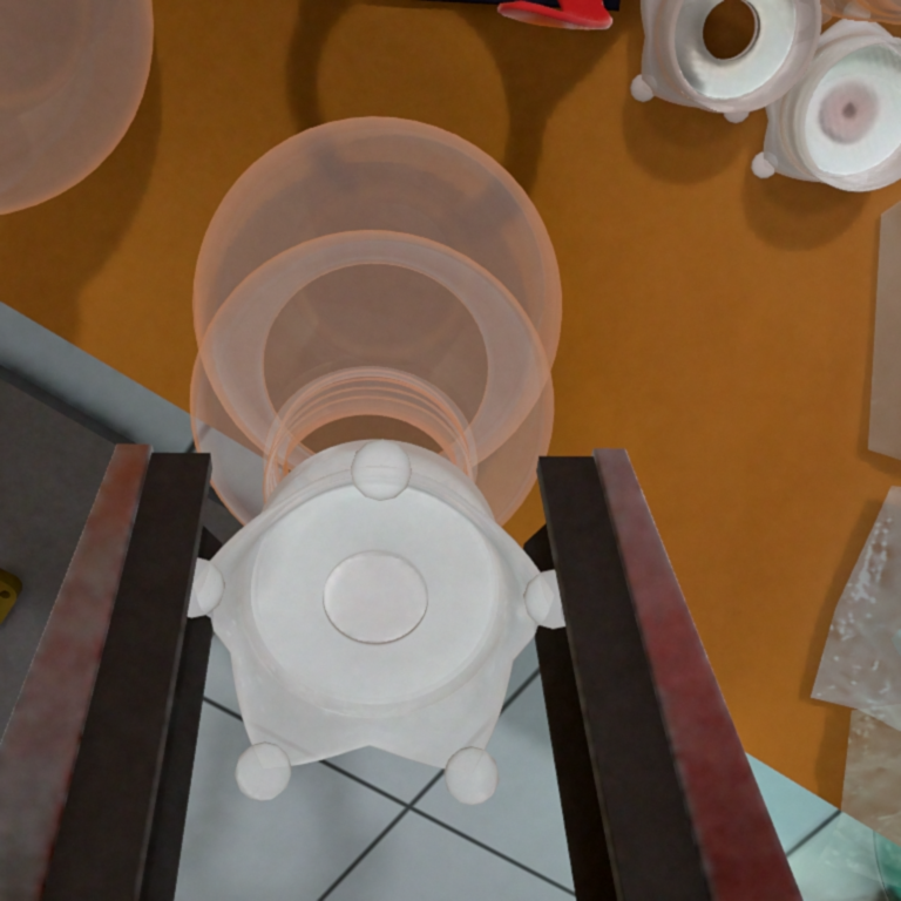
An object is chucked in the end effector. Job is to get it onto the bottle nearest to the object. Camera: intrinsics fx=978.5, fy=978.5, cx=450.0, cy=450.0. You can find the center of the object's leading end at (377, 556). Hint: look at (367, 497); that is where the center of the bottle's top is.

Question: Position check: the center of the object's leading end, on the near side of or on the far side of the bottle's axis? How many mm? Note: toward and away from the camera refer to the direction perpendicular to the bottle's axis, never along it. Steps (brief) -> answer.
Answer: Leading end at (377, 556), bottle at (367, 497)
Gap along the axis ≈ 22.6 mm
Pushed straight on, it lands at (379, 488)
Its miss has a component of 9.7 px to the near side
Scale that way ≈ 4.94 px/mm
Offset = 9.7 / 4.94 = 2.0 mm
Answer: 2.0 mm to the near side

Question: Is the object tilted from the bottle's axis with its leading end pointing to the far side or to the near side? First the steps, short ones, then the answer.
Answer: If it were straight, the object would be seen about 32° from end-on
It's seen about 23° from end-on
Its back end leans 32 - 23 = 9° to the near side, so its leading end points to the far side
Answer: Far side
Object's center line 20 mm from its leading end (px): (374, 615)
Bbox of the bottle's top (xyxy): [263, 405, 469, 582]
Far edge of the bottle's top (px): (363, 584)
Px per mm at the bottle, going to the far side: 4.9
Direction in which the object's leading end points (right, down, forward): [-0.05, -0.30, 0.95]
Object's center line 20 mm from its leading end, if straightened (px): (374, 634)
